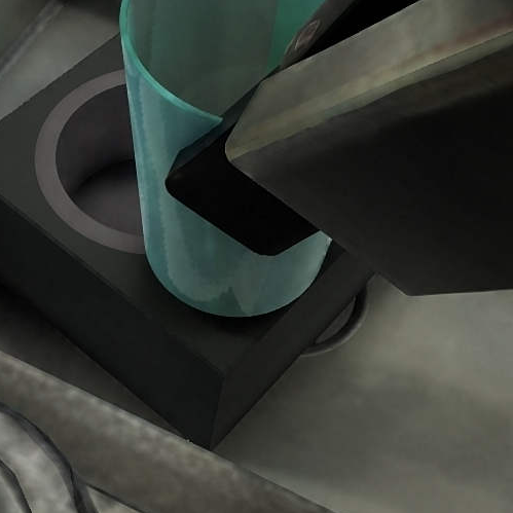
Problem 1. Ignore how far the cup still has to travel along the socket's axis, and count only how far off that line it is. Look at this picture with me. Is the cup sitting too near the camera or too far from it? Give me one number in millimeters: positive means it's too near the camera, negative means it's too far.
+25.3 mm
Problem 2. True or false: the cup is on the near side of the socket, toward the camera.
True
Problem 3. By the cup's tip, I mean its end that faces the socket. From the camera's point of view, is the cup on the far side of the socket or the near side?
The near side
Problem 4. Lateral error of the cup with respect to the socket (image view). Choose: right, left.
Right
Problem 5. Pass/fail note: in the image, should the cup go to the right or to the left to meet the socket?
To the left
